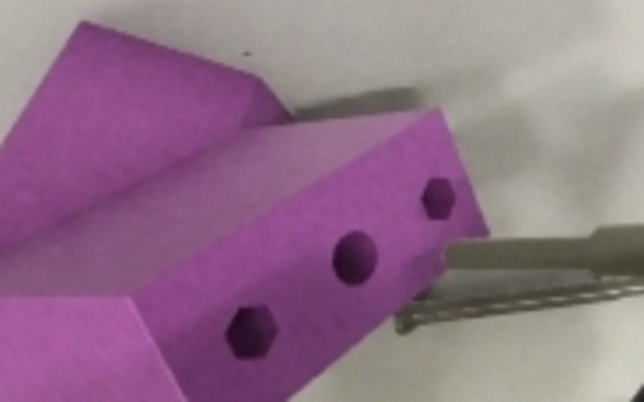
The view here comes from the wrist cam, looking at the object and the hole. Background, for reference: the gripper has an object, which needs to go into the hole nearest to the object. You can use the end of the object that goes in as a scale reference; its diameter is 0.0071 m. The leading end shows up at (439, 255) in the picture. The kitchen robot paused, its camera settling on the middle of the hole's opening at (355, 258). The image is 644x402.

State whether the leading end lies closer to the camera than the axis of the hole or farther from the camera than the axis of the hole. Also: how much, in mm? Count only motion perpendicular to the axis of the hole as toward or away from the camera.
4.9 mm closer
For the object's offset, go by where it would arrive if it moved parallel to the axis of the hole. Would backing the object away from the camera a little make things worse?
No
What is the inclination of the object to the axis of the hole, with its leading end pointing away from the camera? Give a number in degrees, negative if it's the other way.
1
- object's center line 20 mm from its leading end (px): (548, 253)
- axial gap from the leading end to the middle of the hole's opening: 22.7 mm
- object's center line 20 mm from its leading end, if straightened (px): (549, 252)
